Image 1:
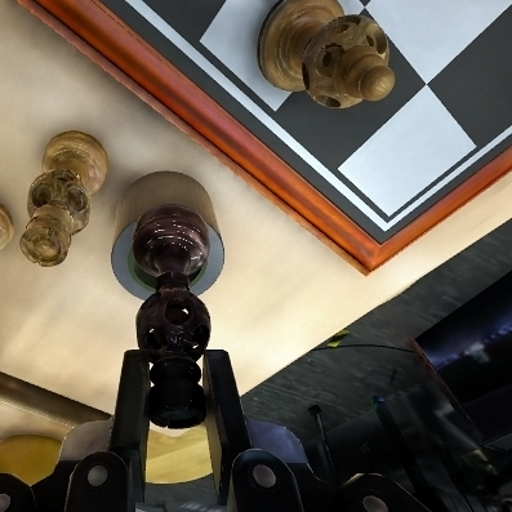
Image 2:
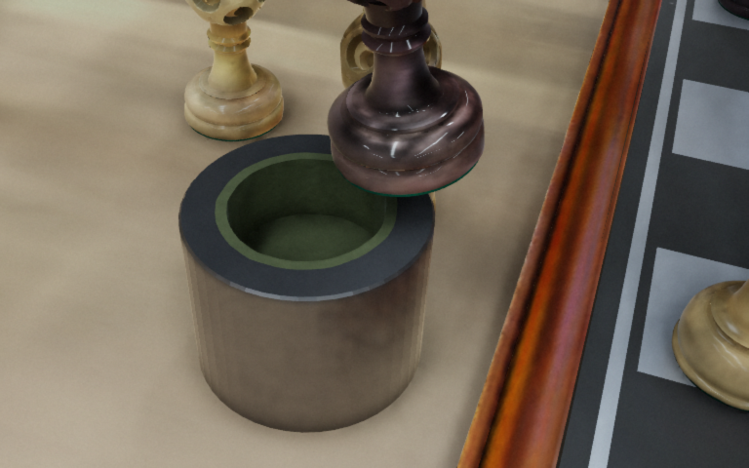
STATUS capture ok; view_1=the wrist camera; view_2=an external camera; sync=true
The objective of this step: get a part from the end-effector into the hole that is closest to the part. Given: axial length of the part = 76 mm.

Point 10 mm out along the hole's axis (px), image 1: [168, 275]
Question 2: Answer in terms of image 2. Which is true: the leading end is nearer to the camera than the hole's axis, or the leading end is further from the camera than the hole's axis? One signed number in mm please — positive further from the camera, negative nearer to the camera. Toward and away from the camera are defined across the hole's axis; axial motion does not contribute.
6.0
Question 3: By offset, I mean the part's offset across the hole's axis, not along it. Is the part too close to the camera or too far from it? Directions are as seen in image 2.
Too far
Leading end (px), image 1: [170, 235]
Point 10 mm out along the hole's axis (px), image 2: [307, 167]
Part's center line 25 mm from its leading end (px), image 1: [172, 281]
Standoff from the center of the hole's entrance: 11.1 mm
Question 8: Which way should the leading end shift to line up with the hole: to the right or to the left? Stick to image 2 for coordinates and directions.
Left
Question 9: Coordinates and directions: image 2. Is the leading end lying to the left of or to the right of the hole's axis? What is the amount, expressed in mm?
20.1 mm right
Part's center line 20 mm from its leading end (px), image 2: [400, 63]
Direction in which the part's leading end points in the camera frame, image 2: [0.11, 0.72, 0.68]
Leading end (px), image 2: [409, 148]
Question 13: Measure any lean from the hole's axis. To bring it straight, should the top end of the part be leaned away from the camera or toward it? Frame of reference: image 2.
Lean it 2 degrees away from the camera.
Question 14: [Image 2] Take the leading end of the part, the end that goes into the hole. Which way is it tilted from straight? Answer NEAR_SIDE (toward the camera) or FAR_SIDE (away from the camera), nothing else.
FAR_SIDE
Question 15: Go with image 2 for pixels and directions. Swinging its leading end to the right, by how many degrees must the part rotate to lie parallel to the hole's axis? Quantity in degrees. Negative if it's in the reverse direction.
-8
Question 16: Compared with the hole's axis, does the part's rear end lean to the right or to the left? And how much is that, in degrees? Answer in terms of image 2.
8 deg left
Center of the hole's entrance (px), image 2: [307, 206]
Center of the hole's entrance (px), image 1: [167, 262]
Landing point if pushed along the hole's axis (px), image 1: [169, 221]
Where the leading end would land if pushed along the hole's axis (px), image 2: [406, 191]
